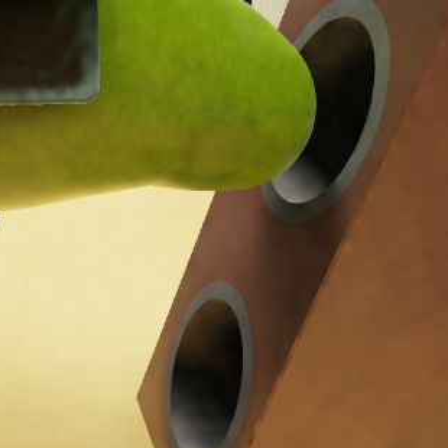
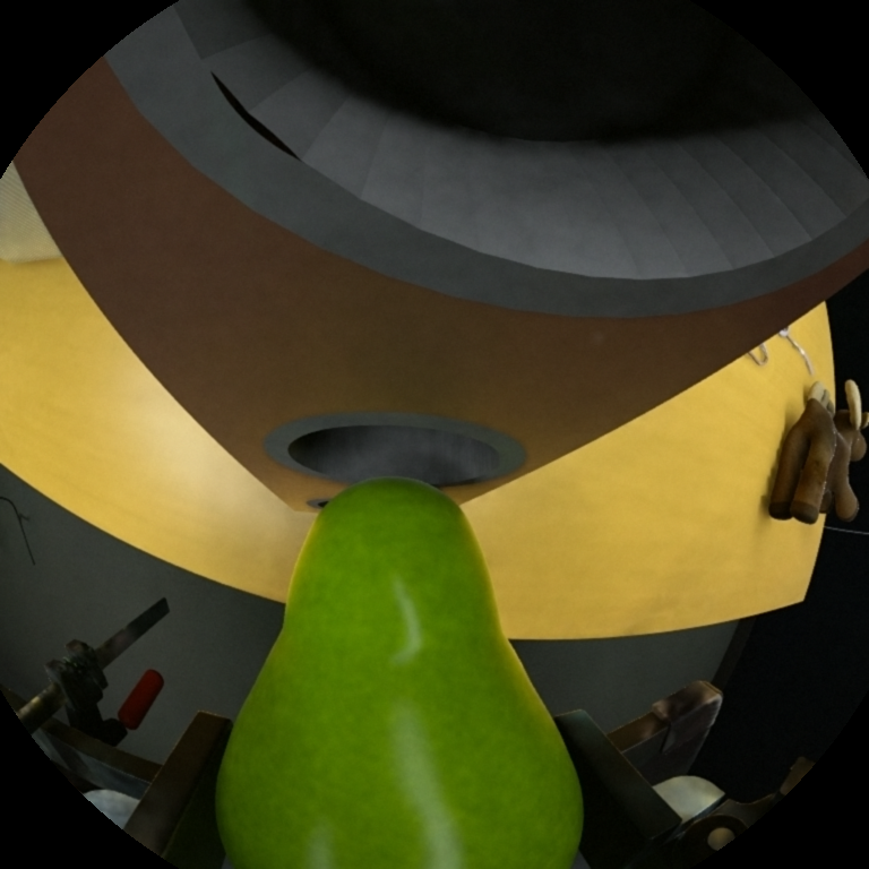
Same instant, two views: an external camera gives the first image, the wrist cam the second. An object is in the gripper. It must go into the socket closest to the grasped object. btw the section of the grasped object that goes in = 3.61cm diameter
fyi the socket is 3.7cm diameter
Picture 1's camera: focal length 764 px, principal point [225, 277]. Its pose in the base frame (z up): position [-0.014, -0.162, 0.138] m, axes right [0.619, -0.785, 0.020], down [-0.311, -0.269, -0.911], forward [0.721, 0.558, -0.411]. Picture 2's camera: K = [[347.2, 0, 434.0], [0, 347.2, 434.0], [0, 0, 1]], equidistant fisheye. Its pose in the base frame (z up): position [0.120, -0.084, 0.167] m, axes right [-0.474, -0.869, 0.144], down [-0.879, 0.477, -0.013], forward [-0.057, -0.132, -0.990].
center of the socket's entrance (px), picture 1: [316, 110]
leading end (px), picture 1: [298, 130]
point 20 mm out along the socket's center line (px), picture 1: [226, 81]
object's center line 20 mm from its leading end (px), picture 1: [209, 97]
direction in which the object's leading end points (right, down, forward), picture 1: [0.86, 0.22, 0.46]
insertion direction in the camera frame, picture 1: [0.88, 0.18, 0.43]
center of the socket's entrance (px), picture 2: [394, 463]
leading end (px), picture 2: [393, 482]
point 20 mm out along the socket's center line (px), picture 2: [390, 580]
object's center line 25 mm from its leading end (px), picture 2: [392, 618]
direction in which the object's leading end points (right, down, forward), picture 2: [-0.01, -0.92, 0.38]
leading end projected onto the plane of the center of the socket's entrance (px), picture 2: [394, 470]
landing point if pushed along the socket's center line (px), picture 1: [307, 133]

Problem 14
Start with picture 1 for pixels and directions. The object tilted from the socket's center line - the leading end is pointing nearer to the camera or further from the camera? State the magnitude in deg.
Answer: further, 1 degree

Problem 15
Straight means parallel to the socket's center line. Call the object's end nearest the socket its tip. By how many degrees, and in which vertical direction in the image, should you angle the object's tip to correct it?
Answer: 3° up

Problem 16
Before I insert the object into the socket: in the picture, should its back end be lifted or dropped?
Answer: Dropped

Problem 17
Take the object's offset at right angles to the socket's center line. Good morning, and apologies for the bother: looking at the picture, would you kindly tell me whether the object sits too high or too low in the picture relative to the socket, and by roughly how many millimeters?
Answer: Too low, by 4.7 mm

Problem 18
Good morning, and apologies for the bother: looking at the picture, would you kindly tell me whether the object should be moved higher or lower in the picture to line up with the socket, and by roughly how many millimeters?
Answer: Higher, by 4.7 mm

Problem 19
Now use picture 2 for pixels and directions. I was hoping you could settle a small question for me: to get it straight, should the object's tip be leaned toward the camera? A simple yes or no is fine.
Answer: Yes

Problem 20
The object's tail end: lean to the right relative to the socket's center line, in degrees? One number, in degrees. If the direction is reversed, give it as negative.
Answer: 1
